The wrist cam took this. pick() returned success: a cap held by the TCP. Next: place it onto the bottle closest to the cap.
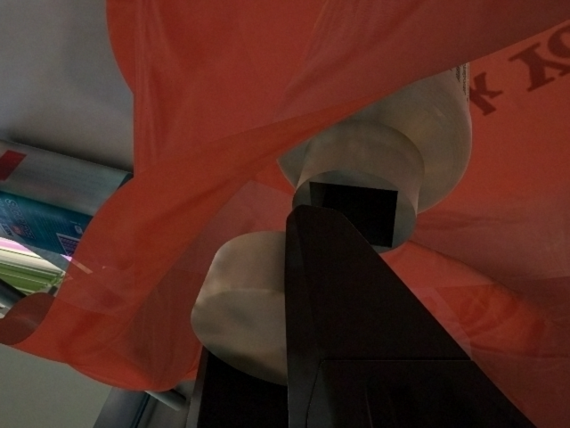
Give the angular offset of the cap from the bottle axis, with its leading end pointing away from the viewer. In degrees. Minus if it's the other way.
1
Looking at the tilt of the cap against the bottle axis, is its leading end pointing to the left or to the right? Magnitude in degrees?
1 degree left
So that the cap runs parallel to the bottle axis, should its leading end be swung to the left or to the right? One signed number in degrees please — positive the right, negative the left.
1
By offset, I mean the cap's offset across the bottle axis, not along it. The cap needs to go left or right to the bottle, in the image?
Right
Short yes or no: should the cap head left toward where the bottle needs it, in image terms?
No
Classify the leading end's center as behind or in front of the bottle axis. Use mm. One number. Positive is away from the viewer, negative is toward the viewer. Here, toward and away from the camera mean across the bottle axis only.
2.3
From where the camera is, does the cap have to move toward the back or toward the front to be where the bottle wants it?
front
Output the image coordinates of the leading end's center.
[295, 289]
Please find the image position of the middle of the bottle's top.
[352, 216]
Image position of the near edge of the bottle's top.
[364, 172]
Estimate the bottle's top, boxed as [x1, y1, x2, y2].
[292, 169, 416, 255]
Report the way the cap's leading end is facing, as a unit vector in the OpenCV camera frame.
[0.23, -0.72, 0.66]
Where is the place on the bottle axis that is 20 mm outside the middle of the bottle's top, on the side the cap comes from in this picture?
[338, 281]
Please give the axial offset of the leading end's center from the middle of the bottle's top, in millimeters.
23.4
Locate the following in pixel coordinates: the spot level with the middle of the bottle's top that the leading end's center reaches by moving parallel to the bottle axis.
[316, 213]
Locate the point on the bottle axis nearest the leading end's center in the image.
[335, 294]
